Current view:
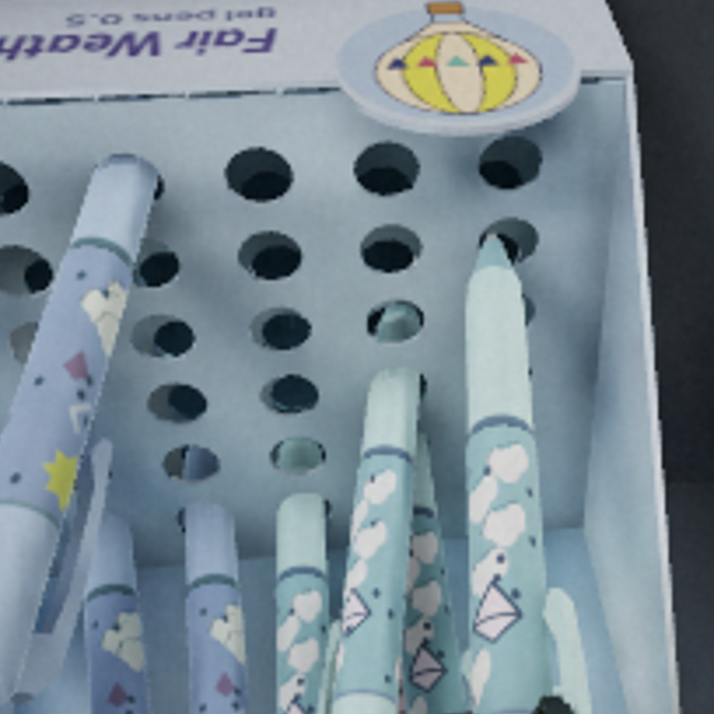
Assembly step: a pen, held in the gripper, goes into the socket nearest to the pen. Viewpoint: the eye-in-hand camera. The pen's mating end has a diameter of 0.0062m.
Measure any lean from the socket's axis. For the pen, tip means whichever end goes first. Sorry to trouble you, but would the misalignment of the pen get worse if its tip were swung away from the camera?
No
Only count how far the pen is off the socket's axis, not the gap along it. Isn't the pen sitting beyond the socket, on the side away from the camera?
No
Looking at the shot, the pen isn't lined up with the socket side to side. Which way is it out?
Left
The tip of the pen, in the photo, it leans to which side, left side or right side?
right
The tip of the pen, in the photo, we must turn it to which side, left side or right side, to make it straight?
left
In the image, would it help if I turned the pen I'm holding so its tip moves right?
No
